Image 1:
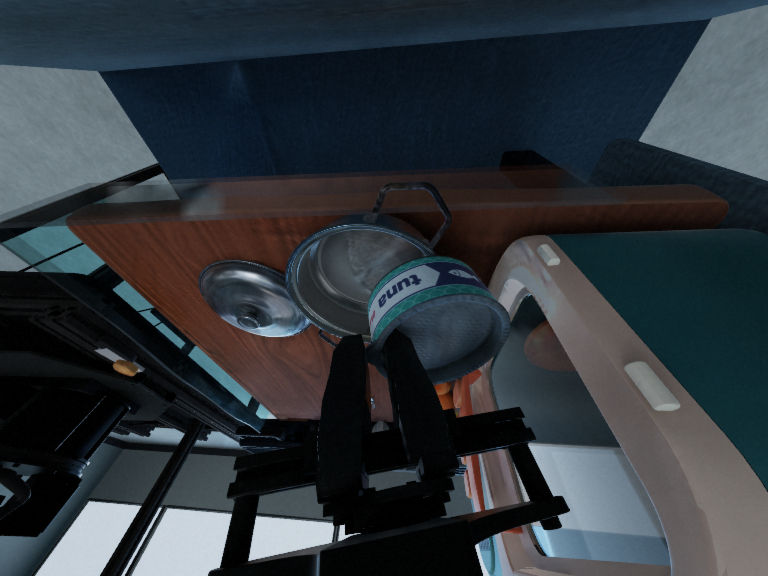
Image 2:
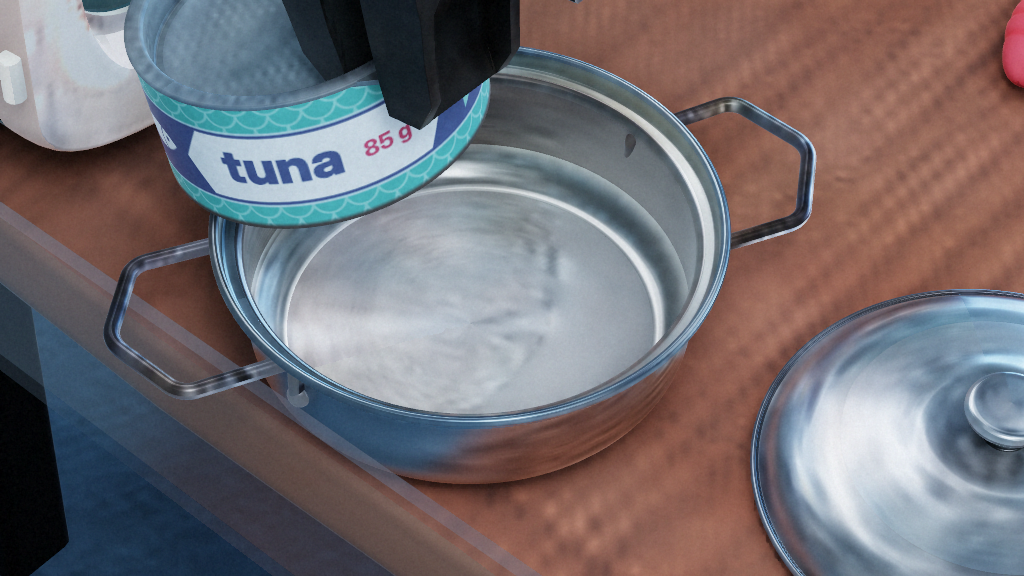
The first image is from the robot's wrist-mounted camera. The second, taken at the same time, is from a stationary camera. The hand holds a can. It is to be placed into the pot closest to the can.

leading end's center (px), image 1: [423, 303]
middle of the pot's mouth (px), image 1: [367, 298]
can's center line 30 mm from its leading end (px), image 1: [441, 345]
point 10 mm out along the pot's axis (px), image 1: [365, 310]
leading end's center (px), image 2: [330, 120]
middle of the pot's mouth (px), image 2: [470, 220]
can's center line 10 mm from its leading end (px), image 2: [318, 81]
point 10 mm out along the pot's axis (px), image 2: [470, 184]
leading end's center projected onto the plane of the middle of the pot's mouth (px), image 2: [332, 148]
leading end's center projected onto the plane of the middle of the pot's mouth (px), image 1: [422, 294]

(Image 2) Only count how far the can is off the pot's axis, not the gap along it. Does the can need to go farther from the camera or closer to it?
Closer to the camera, by 20.4 mm.

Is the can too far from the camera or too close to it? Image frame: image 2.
Too far from the camera, by 20.4 mm.

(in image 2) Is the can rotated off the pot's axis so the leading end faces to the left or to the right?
right

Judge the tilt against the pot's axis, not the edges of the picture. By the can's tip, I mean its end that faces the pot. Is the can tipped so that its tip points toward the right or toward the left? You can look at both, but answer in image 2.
Its tip points toward the right.

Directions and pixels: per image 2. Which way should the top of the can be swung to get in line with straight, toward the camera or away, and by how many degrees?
Toward the camera, 5.7°

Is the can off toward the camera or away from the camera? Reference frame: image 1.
toward the camera

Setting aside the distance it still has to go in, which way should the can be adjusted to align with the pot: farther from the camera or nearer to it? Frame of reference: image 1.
Farther
